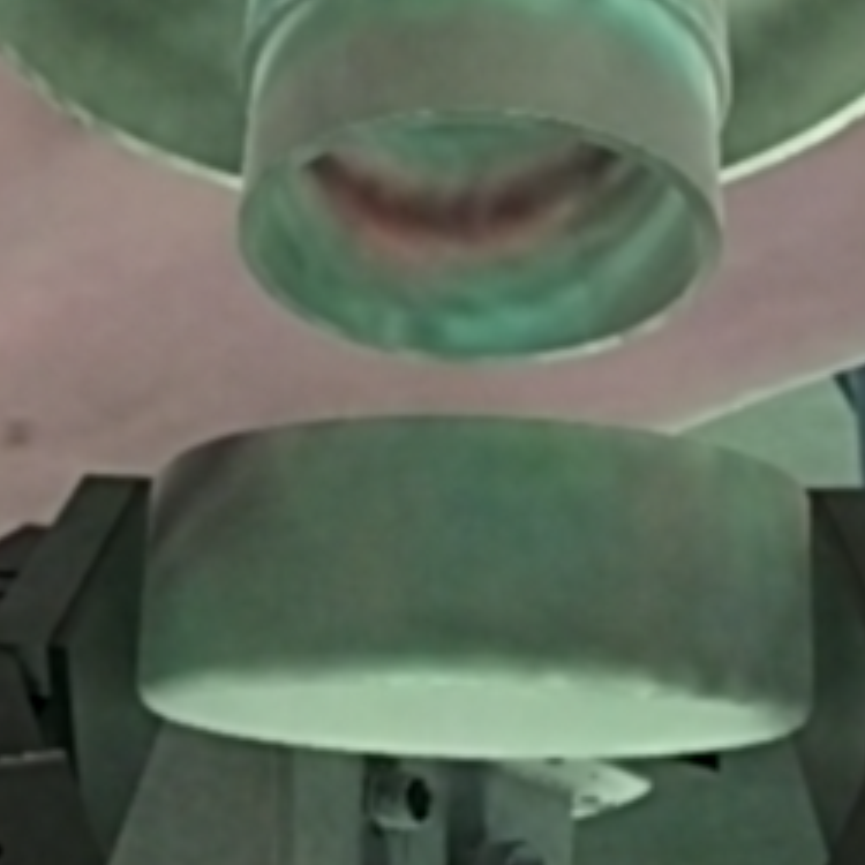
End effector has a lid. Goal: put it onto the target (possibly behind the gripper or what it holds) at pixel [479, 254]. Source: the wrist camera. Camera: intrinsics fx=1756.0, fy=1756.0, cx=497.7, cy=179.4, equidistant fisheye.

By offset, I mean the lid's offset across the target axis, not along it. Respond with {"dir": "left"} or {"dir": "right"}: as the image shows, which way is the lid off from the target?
{"dir": "right"}
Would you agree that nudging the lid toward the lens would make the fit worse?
Yes
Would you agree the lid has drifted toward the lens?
Yes
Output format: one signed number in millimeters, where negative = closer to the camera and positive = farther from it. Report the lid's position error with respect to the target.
-1.9
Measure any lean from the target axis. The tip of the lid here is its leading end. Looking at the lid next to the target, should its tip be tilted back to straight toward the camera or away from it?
Its tip should be tilted back away from the camera.
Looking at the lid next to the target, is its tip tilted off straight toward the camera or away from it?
Its tip is tilted off toward the camera.
